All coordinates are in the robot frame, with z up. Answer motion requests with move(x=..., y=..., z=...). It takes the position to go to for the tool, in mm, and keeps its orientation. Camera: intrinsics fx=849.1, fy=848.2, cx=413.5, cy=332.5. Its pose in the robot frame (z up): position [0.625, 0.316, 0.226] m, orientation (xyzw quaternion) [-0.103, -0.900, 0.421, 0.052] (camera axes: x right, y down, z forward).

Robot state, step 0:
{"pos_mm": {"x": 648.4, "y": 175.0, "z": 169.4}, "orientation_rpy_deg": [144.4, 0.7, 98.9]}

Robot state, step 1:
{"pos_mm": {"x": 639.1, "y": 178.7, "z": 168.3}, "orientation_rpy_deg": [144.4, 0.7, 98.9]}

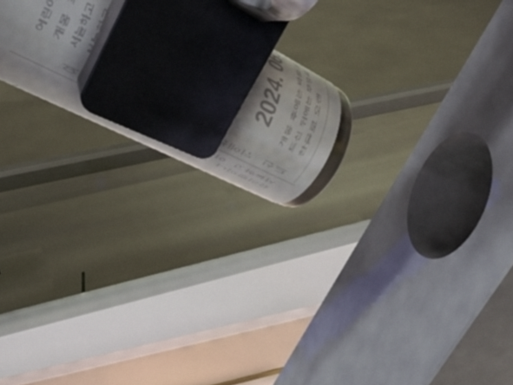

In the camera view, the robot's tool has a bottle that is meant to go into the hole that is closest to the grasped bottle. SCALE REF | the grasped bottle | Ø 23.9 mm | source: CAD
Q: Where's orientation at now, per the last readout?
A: [144.4, 0.7, 98.9]
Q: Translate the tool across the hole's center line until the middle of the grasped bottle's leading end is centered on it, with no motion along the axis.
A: move(x=637.8, y=180.3, z=169.9)
